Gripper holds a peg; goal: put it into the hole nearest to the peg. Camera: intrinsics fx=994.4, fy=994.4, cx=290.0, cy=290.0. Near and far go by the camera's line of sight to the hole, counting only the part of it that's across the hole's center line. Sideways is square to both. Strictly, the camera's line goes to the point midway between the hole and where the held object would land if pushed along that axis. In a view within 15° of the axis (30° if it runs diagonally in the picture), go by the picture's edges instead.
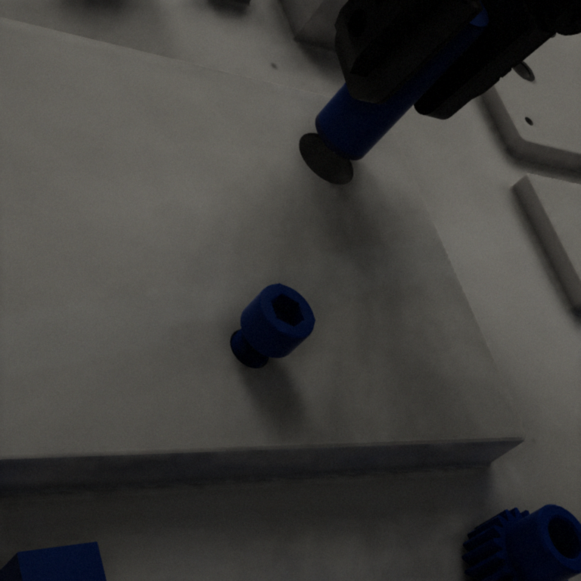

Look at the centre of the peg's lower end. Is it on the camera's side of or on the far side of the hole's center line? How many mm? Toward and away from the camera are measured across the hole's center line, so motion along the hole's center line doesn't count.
5.5 mm to the far side
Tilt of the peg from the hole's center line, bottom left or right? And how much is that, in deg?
1° left
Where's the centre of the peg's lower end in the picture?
[339, 136]
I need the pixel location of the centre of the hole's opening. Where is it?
[326, 158]
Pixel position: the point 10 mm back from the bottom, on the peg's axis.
[362, 111]
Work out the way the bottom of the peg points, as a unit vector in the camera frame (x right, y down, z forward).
[-0.54, 0.53, 0.66]
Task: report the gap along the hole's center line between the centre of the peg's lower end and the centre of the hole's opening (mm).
4.1
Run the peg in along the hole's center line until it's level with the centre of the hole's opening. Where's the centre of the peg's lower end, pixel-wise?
[330, 146]
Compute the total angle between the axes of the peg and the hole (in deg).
1
